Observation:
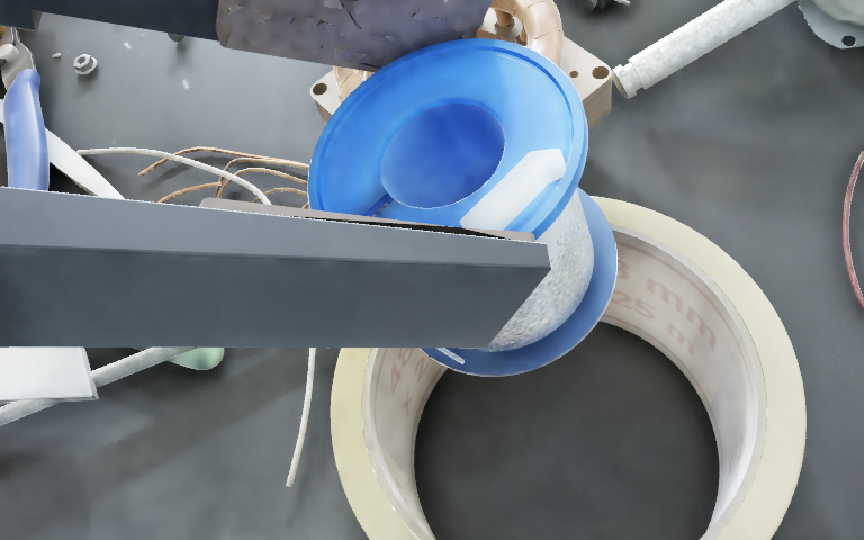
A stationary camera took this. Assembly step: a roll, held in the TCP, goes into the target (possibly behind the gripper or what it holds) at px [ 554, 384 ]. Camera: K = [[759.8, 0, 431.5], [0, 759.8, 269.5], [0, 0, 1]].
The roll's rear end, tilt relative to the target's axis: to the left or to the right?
Left
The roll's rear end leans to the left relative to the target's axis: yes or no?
Yes
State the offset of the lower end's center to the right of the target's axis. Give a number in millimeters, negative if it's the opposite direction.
-6.7
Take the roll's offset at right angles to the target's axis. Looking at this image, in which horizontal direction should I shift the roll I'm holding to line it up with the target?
To the right.
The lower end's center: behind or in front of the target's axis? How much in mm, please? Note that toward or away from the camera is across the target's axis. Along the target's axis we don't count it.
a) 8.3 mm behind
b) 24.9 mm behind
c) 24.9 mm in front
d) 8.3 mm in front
b
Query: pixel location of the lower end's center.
x=501, y=269
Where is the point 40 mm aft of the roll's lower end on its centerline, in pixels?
x=446, y=163
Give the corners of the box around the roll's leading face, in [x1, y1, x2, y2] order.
[395, 174, 617, 377]
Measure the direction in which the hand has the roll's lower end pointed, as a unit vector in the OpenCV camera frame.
[0.32, 0.46, 0.83]
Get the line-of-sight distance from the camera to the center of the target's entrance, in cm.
16.3 cm
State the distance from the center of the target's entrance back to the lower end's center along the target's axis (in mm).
8.1 mm
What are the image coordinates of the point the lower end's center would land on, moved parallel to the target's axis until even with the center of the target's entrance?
x=505, y=287
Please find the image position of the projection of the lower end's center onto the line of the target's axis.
x=552, y=370
